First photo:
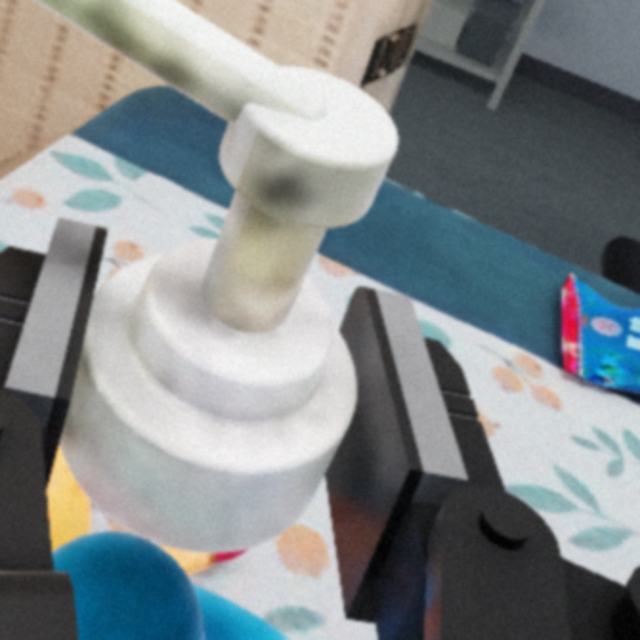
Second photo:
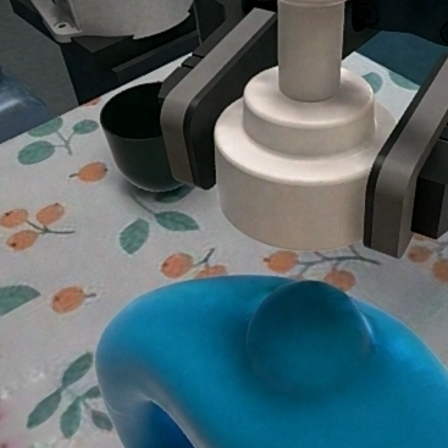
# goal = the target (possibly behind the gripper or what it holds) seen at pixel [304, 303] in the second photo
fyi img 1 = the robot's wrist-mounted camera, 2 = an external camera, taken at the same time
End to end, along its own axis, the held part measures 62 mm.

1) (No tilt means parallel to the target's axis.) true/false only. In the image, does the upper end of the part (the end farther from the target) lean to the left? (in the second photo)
false

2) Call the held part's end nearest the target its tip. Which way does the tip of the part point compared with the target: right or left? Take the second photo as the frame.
Left

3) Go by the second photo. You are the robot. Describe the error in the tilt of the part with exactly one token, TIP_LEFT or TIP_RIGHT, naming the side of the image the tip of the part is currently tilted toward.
TIP_LEFT

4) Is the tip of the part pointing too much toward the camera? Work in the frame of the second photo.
Yes

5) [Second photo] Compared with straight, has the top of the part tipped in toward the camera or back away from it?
It has tipped 6 degrees back away from the camera.

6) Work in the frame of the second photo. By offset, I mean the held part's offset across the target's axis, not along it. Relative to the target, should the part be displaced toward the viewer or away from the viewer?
Toward the viewer

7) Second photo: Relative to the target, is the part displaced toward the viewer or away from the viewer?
Away from the viewer

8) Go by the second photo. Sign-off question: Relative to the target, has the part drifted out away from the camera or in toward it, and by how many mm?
Out away from the camera, 3.5 mm

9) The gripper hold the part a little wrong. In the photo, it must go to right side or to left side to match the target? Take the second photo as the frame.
Left side

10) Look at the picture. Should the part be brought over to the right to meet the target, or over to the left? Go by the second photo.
left
